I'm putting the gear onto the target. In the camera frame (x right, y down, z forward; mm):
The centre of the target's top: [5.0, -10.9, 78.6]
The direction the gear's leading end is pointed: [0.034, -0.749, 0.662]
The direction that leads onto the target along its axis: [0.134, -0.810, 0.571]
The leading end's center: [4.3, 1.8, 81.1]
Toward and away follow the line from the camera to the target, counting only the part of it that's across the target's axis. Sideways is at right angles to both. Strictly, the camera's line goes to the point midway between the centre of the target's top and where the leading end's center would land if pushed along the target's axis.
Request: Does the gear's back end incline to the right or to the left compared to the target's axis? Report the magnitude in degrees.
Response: right, 5.5 degrees

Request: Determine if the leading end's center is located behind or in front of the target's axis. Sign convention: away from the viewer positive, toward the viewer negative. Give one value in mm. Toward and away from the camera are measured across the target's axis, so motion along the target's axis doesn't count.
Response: 9

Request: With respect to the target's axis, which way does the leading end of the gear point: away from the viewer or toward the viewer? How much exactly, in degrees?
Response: away, 6.5 degrees
